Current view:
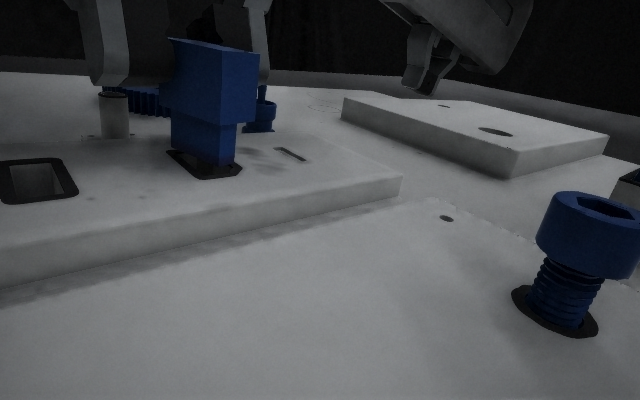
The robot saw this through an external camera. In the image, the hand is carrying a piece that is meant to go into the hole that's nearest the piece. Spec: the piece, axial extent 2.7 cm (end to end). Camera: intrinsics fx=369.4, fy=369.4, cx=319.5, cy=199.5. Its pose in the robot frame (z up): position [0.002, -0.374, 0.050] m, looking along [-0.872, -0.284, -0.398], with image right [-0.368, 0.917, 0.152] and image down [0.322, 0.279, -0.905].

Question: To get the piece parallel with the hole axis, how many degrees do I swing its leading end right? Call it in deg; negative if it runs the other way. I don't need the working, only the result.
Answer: 0
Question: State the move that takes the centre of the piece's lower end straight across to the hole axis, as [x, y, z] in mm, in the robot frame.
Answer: [-0.5, -0.2, 0.0]
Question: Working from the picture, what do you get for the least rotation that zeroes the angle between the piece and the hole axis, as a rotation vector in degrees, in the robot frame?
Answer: [0, 0, 0]
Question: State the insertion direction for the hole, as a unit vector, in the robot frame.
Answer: [0.00, 0.00, -1.00]
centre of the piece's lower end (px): [205, 154]
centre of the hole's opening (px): [206, 161]
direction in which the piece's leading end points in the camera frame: [-0.16, 0.90, 0.40]
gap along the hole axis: 2.2 mm
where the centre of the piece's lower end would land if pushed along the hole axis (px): [205, 162]
